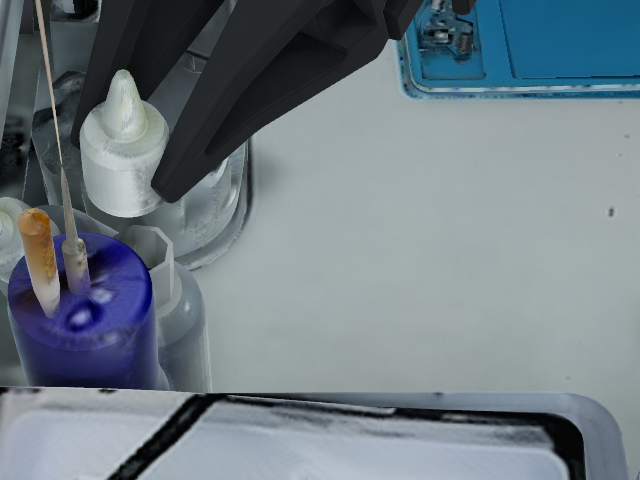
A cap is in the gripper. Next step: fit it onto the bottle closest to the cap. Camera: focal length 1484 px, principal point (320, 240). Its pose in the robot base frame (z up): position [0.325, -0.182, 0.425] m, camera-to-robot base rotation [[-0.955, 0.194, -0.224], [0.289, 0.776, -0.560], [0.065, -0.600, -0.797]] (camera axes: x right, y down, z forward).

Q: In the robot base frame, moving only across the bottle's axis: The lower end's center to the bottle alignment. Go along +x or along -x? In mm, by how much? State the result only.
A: 2.8 mm -x
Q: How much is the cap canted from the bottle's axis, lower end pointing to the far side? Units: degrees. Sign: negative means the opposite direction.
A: -1
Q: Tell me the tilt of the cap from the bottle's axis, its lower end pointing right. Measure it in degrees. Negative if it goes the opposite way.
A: -1
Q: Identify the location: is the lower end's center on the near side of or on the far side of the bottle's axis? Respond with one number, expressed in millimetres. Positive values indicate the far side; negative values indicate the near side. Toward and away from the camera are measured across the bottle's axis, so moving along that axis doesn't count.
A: -2.9
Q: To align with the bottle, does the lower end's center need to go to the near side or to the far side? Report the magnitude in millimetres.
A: 2.9 mm to the far side
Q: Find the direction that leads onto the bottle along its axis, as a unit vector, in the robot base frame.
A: [0.00, 0.00, -1.00]
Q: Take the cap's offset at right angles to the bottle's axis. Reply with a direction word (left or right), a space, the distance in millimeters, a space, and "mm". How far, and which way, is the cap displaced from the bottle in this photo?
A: left 2.4 mm
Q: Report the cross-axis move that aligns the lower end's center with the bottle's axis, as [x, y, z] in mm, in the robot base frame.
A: [-2.8, -2.4, 0.0]
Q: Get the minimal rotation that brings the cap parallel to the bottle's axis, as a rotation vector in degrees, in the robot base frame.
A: [-1, 1, 0]
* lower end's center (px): (128, 183)
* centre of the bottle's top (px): (141, 250)
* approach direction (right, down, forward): [-0.07, 0.60, 0.80]
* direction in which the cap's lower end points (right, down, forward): [-0.07, 0.61, 0.79]
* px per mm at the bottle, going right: 3.6
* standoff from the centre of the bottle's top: 33.2 mm
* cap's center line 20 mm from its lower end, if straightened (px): (125, 132)
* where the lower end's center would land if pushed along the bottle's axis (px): (133, 258)
